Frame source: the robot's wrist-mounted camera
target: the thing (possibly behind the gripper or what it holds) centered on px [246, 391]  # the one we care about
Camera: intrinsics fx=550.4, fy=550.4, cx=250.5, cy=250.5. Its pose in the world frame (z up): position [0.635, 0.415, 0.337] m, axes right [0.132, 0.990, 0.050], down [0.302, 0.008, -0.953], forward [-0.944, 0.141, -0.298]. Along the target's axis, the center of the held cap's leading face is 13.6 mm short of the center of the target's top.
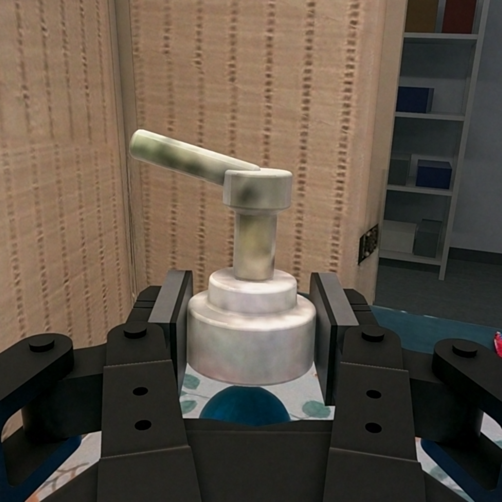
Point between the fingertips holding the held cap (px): (251, 309)
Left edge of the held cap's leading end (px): (185, 355)
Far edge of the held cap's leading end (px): (250, 334)
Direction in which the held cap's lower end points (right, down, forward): [-0.05, 0.97, 0.23]
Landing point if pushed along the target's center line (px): (247, 400)
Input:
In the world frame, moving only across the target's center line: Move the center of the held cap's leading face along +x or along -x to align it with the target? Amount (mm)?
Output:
4.3 mm -x
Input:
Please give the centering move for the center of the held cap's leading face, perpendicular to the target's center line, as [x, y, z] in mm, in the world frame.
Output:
[-4.3, 0.5, 0.0]
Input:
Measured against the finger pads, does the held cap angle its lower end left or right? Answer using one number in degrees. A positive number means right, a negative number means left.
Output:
-2
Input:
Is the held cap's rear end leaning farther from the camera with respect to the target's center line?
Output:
Yes
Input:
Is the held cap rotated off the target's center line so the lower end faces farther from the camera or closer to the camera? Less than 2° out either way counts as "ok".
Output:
Closer
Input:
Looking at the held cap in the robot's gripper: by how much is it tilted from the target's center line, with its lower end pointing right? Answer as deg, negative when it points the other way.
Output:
0
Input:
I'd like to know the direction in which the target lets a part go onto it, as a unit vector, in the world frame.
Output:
[0.00, 0.00, -1.00]
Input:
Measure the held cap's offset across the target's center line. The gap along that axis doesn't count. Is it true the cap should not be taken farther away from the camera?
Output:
No
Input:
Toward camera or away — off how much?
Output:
4.4 mm toward the camera.
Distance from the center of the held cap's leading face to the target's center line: 4.4 mm
